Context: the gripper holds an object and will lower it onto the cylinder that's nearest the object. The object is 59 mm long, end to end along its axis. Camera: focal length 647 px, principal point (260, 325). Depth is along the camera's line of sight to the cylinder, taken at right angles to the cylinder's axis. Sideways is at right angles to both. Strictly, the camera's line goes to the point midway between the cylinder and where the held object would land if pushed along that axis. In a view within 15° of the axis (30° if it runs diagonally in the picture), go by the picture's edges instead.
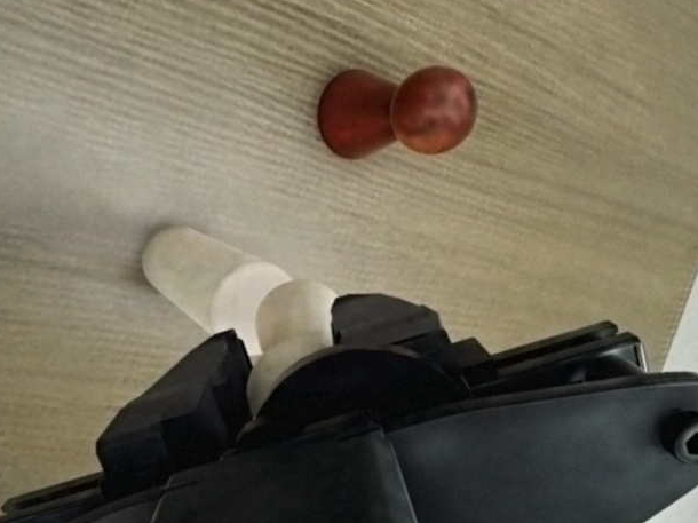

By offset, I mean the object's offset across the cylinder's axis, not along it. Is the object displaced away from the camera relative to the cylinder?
No

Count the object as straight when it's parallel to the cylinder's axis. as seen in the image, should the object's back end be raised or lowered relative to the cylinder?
it should be raised.

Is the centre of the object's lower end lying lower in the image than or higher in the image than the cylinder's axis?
Higher

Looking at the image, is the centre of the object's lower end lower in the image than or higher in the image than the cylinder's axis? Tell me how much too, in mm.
3.1 mm higher

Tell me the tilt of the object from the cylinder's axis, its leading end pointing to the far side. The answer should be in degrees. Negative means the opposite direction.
22.8

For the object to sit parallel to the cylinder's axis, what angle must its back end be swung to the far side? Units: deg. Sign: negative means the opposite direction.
22.8
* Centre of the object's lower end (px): (301, 324)
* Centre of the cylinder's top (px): (257, 310)
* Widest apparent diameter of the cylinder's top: 96 px
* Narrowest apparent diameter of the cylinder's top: 85 px
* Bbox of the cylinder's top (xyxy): [212, 263, 300, 356]
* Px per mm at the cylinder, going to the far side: 2.9
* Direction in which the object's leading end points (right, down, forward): [0.06, -0.27, 0.96]
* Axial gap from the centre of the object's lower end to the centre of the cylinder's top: 29.0 mm
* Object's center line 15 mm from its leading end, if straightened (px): (329, 339)
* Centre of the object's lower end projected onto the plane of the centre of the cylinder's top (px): (258, 299)
